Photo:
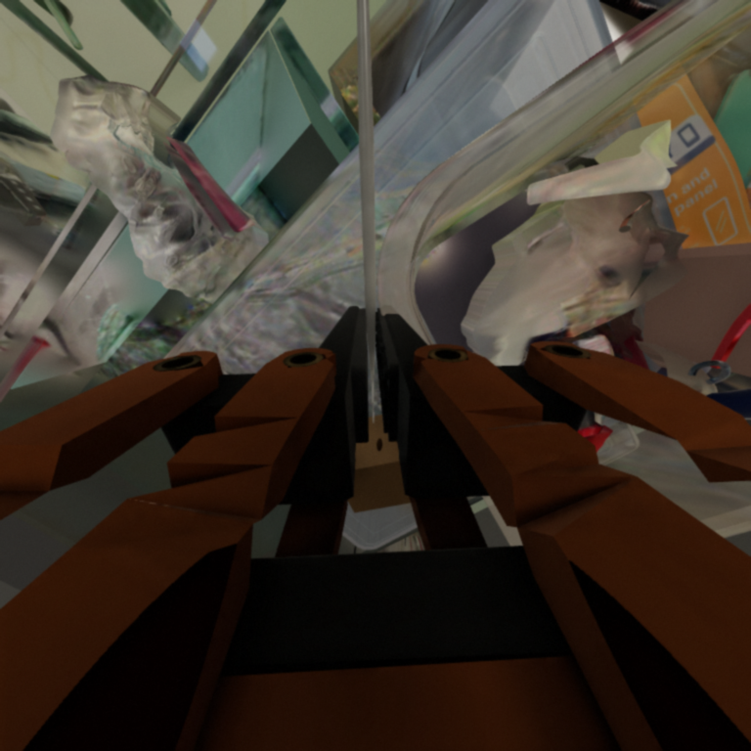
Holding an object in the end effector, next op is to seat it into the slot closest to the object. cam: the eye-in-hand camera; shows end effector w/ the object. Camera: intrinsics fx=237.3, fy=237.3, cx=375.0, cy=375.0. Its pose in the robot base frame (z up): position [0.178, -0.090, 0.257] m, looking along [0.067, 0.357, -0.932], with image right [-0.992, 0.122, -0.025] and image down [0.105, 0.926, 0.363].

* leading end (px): (373, 423)
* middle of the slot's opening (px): (379, 444)
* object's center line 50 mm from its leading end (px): (371, 344)
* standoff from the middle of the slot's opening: 15.2 mm
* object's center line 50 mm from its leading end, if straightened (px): (348, 346)
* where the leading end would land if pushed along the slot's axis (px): (379, 441)
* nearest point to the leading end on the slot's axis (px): (373, 426)
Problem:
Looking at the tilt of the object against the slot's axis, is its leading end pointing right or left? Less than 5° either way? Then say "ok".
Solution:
left
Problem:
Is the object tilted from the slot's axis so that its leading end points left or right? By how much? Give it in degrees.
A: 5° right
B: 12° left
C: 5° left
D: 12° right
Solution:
B
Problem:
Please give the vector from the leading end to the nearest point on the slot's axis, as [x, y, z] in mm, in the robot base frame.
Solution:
[-0.1, 0.5, 2.3]
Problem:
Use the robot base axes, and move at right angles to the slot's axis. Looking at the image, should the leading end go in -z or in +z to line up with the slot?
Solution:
+z
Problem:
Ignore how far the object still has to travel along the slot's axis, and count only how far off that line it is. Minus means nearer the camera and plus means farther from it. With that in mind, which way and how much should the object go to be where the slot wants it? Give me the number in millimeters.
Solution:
-2.3 mm
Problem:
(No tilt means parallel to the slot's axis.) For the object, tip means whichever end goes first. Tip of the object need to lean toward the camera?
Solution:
Yes
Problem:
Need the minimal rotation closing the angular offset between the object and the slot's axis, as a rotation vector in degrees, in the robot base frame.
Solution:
[1, 3, 12]
